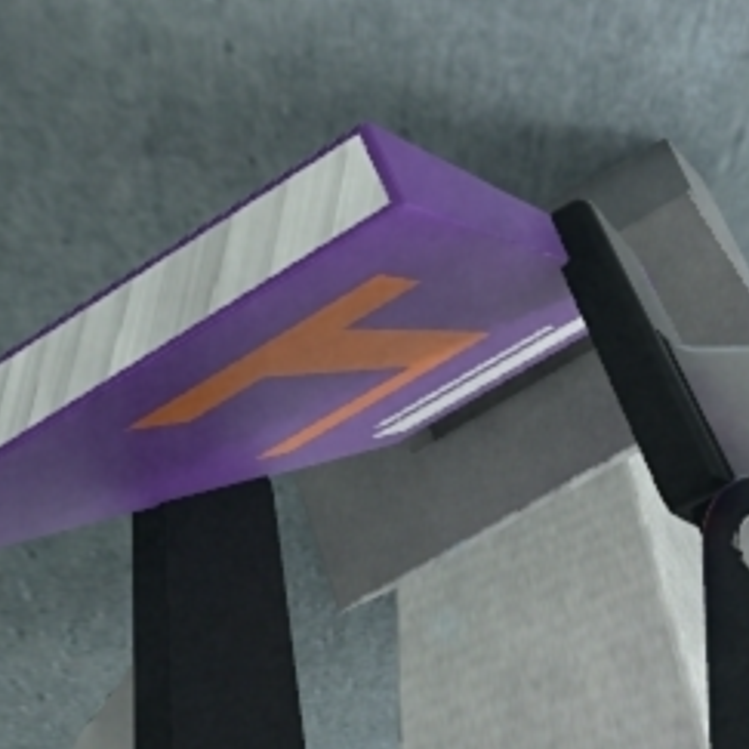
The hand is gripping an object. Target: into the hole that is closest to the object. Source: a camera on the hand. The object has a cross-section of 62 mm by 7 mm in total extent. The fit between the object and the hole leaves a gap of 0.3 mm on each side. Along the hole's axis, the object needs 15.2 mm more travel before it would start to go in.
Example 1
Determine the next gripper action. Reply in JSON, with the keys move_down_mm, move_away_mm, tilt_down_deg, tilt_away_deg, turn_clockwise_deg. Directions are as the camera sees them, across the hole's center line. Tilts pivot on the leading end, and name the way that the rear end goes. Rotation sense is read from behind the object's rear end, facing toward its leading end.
{"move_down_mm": 2.6, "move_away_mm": 2.9, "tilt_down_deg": -4, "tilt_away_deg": 2, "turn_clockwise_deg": -1}
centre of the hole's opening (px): [524, 368]
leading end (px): [515, 354]
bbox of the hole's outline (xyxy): [398, 280, 657, 455]
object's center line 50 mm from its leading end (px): [407, 359]
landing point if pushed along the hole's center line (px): [538, 358]
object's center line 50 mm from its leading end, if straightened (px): [403, 333]
